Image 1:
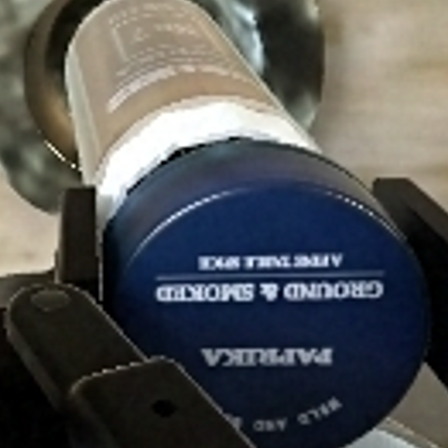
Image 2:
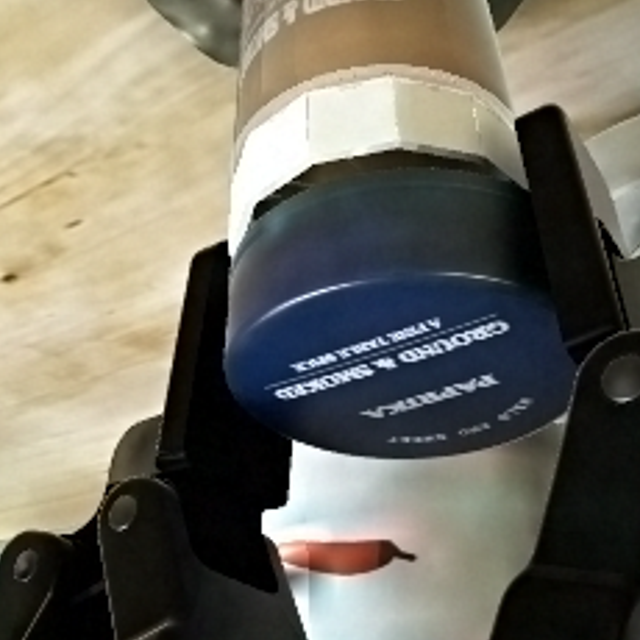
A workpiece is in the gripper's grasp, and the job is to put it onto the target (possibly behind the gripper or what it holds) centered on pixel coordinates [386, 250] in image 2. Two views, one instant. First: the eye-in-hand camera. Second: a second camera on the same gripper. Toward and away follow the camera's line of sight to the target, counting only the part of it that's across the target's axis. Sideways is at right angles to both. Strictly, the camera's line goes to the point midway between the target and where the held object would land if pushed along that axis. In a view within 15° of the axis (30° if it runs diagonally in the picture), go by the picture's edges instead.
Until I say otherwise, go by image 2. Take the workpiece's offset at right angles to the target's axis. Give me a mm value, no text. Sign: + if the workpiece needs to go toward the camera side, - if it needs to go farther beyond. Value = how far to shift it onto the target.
2.0

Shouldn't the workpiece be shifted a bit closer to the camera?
Yes

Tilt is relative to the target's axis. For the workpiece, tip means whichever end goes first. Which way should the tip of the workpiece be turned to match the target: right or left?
Left

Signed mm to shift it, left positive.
2.9 mm

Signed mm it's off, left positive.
-2.9 mm

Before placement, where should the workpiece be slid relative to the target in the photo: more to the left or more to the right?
It should be slid more to the left.
